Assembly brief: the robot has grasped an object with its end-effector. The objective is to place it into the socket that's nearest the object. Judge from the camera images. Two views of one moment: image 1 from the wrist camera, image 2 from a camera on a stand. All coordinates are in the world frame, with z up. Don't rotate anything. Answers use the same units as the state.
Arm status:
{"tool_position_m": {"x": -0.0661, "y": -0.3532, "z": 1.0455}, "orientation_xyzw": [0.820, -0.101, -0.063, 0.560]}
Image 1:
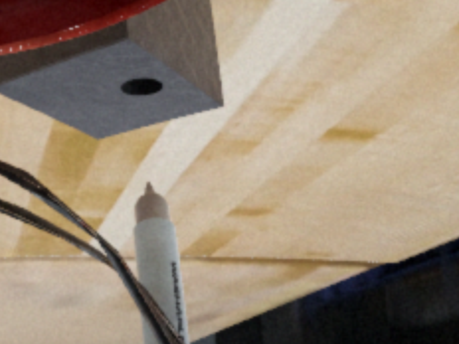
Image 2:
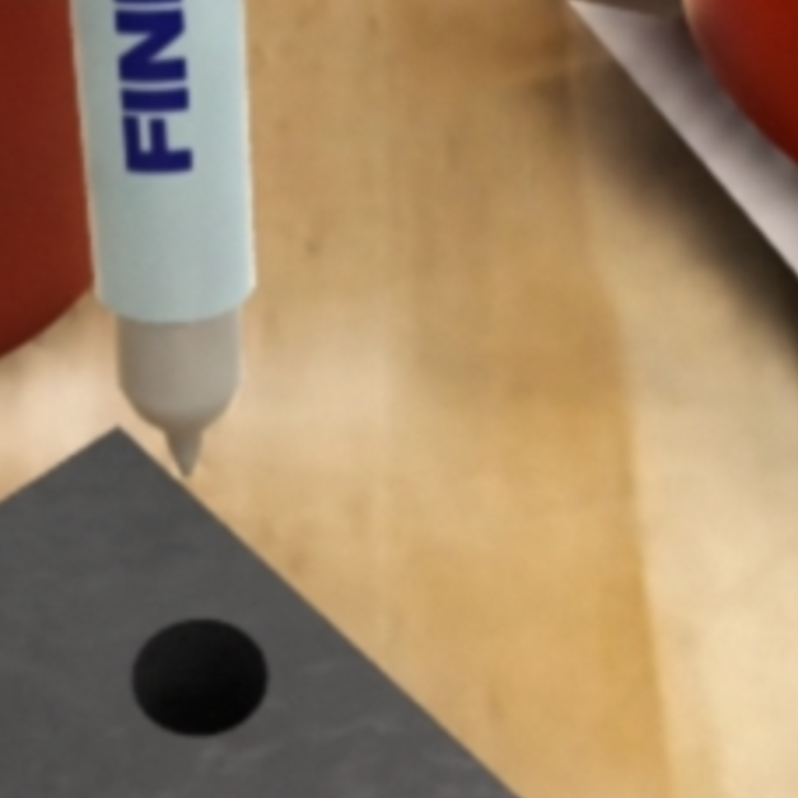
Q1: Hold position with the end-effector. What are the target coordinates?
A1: {"x": -0.0661, "y": -0.3532, "z": 1.0455}
